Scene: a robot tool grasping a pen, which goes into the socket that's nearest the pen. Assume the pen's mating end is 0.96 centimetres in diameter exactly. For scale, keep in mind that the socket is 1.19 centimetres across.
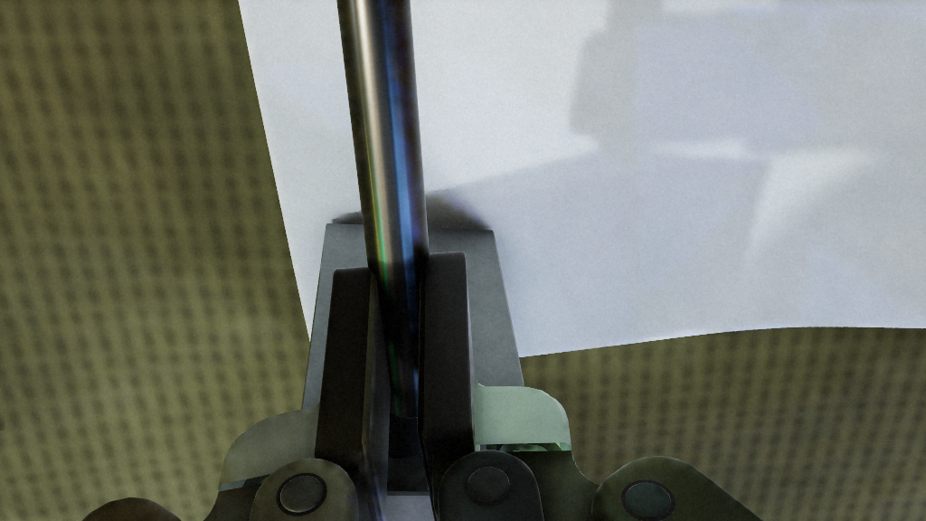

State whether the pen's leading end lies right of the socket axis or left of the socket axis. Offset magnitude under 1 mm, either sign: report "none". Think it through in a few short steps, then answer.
Leading end at x=412, y=402, socket at x=397, y=433
Gap along the axis ≈ 2.7 mm
Pushed straight in, it lands at x=411, y=415
Its miss has a component of 13.1 px right
Scale that way ≈ 5.91 px/mm
Offset = 13.1 / 5.91 = 2.2 mm
=> right
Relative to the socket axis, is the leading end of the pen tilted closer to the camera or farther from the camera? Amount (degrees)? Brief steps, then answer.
If it were straight, the pen would be seen about 50° from end-on
It's seen about 51° from end-on
Its tail end leans 51 - 50 = 1° farther from the camera, so its leading end points closer to the camera
=> closer, 1°
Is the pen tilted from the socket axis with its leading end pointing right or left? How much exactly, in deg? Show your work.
Leading end at x=412, y=402
50 mm back along its center line: x=385, y=127
If it were straight, that would be at x=432, y=128
The difference has a component of 46.0 px left
At about 7.1 px/mm, that's 46.0 / 7.1 = 6.5 mm
Its tail end leans asin(6.5 / 50) = 7° that way, so its leading end points right
=> right, 7°
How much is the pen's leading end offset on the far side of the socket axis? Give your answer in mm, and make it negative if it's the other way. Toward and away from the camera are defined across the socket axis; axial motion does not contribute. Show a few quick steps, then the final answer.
Leading end at x=412, y=402, socket at x=397, y=433
Gap along the axis ≈ 2.7 mm
Pushed straight in, it lands at x=411, y=415
Its miss has a component of 18.8 px farther from the camera
Scale that way ≈ 3.98 px/mm
Offset = 18.8 / 3.98 = 4.7 mm
=> 4.7
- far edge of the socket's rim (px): x=399, y=409
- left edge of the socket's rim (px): x=361, y=431
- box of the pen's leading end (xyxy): [384, 385, 440, 421]
